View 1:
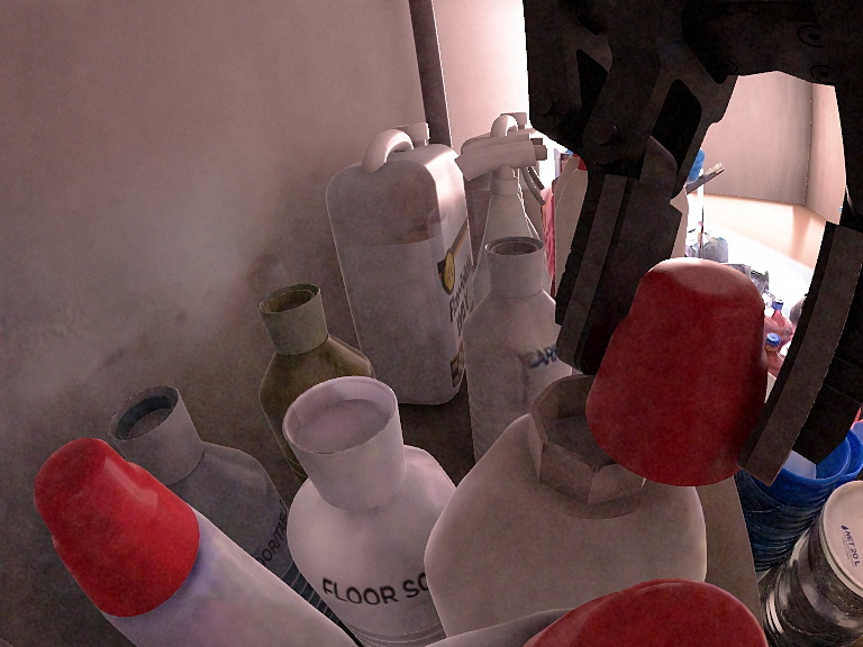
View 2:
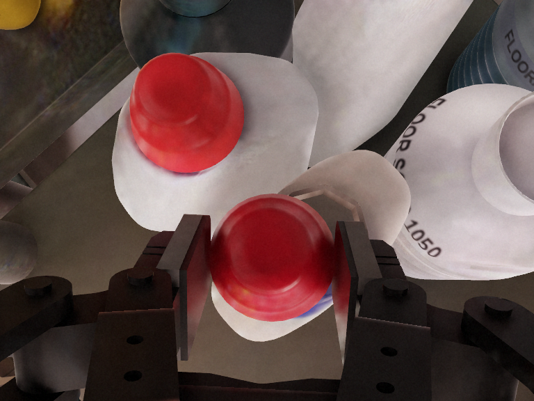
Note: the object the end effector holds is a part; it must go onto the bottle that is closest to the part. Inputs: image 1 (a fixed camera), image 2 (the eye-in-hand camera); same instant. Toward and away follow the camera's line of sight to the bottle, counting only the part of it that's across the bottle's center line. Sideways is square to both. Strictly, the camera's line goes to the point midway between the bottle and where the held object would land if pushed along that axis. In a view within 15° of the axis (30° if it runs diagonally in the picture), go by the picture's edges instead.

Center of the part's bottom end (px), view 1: (673, 416)
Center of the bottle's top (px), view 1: (599, 413)
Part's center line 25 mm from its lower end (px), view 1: (702, 296)
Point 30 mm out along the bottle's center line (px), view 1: (615, 271)
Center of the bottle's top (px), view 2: (319, 233)
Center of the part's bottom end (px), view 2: (272, 256)
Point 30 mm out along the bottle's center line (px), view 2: (325, 224)
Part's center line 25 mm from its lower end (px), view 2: (268, 252)
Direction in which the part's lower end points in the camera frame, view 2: [0.04, 0.14, 0.99]
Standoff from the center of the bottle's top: 0.0029 m
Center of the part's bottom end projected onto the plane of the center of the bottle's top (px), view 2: (272, 257)
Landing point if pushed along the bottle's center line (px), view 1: (670, 427)
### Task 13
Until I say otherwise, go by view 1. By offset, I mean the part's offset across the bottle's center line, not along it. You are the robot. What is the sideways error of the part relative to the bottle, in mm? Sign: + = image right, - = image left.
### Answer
+14.7 mm
